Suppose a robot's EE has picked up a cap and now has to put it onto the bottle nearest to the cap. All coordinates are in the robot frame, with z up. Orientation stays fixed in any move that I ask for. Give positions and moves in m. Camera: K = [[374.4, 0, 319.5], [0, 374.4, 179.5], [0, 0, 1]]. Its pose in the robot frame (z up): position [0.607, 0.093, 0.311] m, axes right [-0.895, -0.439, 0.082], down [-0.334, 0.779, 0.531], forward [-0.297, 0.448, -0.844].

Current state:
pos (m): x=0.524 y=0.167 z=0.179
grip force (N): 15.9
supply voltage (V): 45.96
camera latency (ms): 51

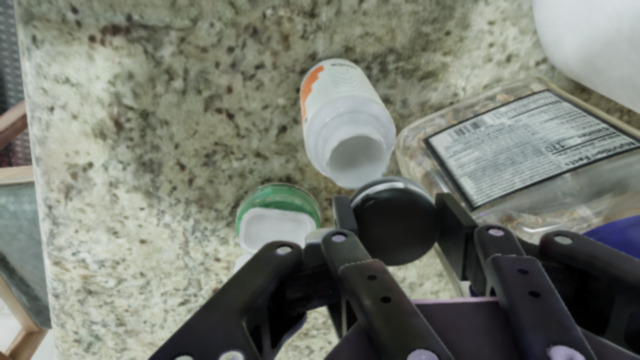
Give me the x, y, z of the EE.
x=0.524 y=0.167 z=0.179
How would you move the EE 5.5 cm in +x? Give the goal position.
x=0.579 y=0.167 z=0.179
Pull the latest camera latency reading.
51 ms
